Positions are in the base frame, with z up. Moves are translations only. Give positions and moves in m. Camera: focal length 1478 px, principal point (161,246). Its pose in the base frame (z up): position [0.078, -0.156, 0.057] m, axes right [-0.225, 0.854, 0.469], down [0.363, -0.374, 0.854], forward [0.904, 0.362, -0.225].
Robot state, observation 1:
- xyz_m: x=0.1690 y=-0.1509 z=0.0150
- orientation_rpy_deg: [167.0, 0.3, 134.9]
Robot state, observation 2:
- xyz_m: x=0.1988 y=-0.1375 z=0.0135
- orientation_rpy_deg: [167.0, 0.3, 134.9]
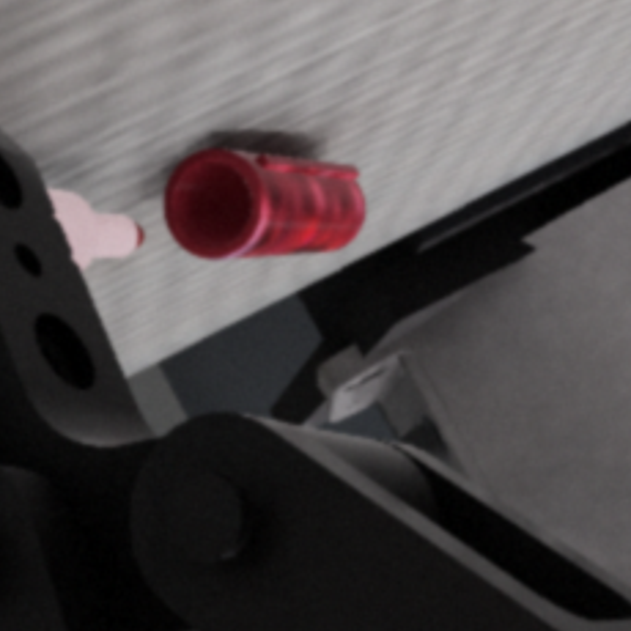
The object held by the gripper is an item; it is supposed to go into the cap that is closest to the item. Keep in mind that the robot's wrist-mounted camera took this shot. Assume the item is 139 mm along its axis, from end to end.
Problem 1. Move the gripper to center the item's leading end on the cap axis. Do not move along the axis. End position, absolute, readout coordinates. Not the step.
x=0.1973 y=-0.1360 z=0.0096
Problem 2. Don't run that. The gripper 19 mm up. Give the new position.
x=0.1988 y=-0.1375 z=0.0325
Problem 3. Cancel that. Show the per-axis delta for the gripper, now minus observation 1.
x=0.0298 y=0.0134 z=-0.0015
